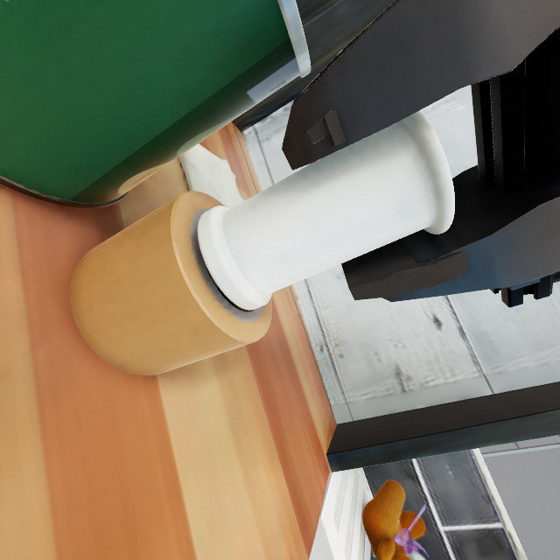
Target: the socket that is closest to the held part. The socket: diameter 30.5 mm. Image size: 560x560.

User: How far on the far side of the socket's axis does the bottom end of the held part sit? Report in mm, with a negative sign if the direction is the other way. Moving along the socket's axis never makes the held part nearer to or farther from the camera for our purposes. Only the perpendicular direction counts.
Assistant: -5
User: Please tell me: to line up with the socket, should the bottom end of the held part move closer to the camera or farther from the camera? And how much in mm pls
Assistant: farther, 5 mm
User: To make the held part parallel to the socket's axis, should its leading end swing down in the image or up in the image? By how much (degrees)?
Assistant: up, 1°
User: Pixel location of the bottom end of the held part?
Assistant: (232, 261)
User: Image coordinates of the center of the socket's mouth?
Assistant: (234, 264)
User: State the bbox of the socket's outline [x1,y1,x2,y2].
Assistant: [199, 217, 260, 312]
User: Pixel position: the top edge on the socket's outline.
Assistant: (211, 217)
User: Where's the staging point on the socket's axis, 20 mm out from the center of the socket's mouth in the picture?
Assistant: (292, 237)
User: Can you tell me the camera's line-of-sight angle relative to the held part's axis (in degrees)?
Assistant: 66°
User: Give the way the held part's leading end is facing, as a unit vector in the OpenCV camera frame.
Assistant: [-0.88, 0.38, 0.28]
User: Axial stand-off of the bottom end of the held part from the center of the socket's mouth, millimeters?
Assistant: 2 mm
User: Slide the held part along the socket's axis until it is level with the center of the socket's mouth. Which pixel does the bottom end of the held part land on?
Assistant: (225, 264)
